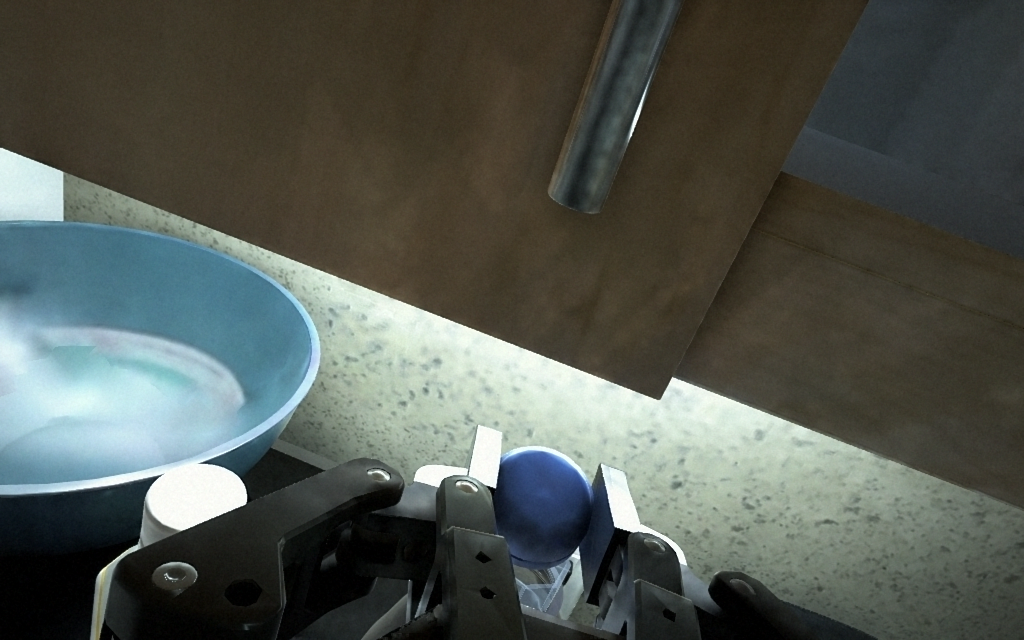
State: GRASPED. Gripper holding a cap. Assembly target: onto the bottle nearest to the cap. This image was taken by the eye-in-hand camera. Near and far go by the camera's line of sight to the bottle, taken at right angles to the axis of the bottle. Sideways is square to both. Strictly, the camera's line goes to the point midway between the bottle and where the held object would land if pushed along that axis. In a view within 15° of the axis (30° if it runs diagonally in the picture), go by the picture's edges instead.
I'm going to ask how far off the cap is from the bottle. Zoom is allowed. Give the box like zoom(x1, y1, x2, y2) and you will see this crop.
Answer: zoom(430, 430, 600, 600)
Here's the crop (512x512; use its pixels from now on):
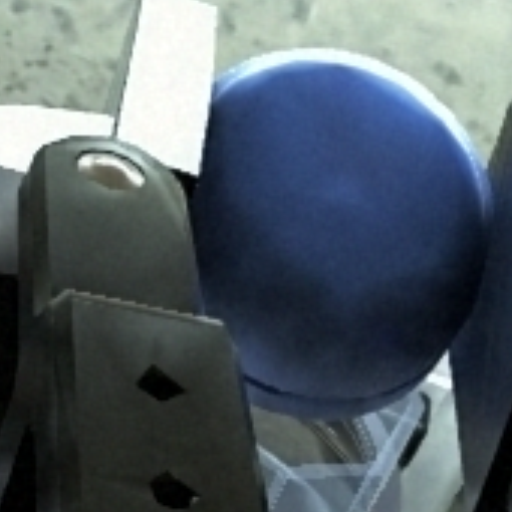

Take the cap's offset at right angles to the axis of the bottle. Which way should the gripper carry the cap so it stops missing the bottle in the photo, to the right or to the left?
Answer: It should carry it to the right.

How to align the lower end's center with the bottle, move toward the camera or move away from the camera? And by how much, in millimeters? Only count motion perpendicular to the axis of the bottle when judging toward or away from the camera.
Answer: Toward, 0.1 mm

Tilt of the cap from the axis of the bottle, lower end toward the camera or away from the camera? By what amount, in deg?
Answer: Away, 16 degrees
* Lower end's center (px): (303, 257)
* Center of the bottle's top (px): (295, 364)
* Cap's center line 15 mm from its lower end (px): (344, 175)
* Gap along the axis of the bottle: 12.5 mm
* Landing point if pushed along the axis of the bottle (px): (262, 346)
